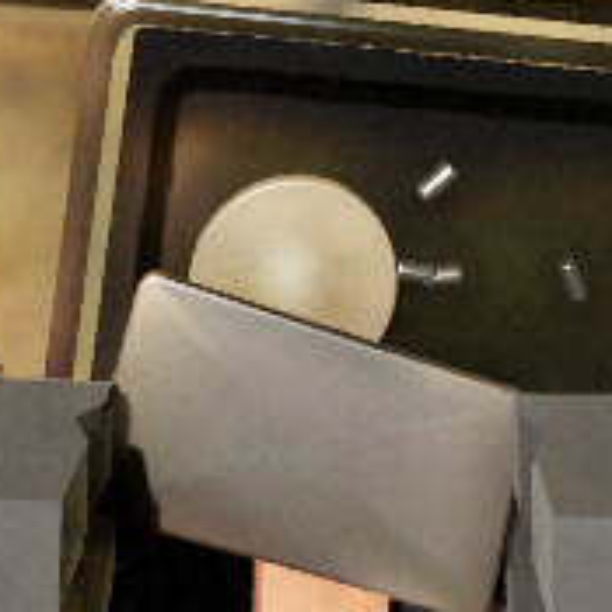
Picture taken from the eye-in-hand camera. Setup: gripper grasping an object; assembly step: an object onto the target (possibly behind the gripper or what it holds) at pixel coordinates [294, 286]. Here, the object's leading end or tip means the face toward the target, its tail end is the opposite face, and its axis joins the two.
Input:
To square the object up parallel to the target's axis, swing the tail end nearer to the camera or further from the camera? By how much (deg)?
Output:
further, 15°
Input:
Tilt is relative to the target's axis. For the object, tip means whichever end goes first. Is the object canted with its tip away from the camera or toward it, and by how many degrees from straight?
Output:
Tip away from the camera, 15°
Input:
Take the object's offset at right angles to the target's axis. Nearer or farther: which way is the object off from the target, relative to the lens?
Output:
Farther
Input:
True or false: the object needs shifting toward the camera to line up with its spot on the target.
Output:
True
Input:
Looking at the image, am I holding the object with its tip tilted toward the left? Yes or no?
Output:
No
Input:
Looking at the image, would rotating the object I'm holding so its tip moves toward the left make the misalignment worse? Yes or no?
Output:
No
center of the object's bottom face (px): (311, 434)
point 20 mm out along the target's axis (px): (310, 403)
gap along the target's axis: 20.6 mm
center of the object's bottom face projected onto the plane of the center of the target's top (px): (295, 307)
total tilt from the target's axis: 15°
